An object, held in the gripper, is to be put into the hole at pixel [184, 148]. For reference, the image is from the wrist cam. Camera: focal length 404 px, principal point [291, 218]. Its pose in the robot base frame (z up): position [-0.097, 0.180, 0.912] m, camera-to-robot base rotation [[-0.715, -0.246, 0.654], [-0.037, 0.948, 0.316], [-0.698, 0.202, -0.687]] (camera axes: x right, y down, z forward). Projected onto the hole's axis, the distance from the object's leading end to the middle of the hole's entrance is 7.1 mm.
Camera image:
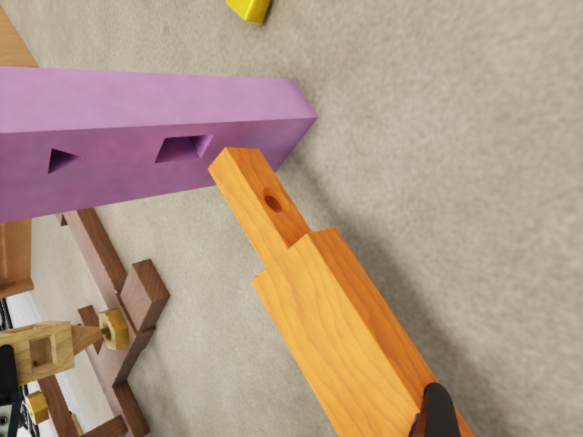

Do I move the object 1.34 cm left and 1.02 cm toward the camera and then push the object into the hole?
Not yet. Turn the object 10.9° counterclockwise, as seen from its back end. Then make that move, and slide it straight in.
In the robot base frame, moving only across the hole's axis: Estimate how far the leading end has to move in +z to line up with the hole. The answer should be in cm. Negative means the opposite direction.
1.69
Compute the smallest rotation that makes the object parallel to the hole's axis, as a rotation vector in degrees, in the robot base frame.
[0, 1, 0]
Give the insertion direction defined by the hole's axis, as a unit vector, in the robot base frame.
[0.74, -0.67, 0.00]
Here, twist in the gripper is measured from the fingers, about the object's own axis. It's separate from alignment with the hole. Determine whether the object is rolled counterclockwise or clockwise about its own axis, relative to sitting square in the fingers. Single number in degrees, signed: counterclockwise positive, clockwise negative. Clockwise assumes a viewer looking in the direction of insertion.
-10.5
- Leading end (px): [233, 158]
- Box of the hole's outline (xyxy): [154, 134, 214, 163]
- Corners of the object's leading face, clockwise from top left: [224, 146], [258, 148], [241, 168], [206, 168]
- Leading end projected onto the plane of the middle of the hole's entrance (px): [224, 143]
